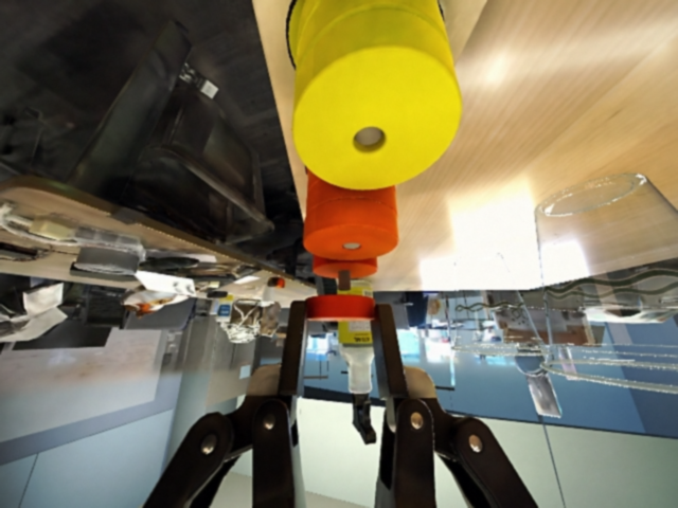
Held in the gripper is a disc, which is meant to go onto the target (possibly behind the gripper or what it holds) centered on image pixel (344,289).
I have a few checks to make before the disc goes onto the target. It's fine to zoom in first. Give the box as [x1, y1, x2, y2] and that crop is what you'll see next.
[300, 250, 420, 370]
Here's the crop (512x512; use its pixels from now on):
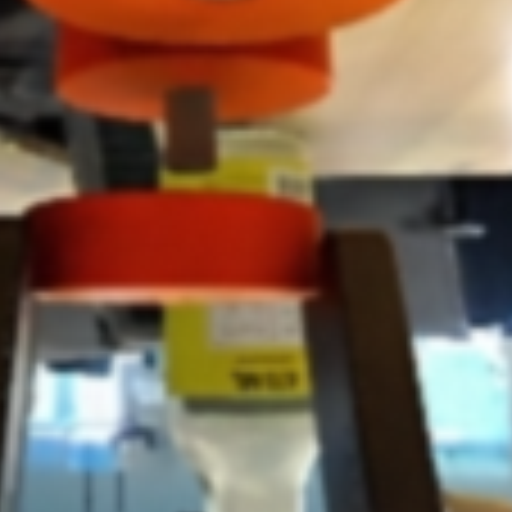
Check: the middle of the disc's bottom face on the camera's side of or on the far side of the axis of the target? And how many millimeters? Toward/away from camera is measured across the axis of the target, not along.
Unclear from this view: somewhere between 12.0 mm to the camera's side and 3.0 mm to the far side. A closer look or another angle would help.
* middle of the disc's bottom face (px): (171, 212)
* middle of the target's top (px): (191, 170)
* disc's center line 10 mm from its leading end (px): (171, 294)
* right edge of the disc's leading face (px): (318, 211)
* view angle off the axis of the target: 81 degrees
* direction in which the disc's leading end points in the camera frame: [0.00, -0.94, 0.33]
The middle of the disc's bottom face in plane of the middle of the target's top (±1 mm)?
no
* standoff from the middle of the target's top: 5.7 mm
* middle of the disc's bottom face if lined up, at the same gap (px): (191, 214)
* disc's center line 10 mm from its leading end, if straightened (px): (171, 294)
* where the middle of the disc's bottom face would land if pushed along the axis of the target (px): (170, 167)
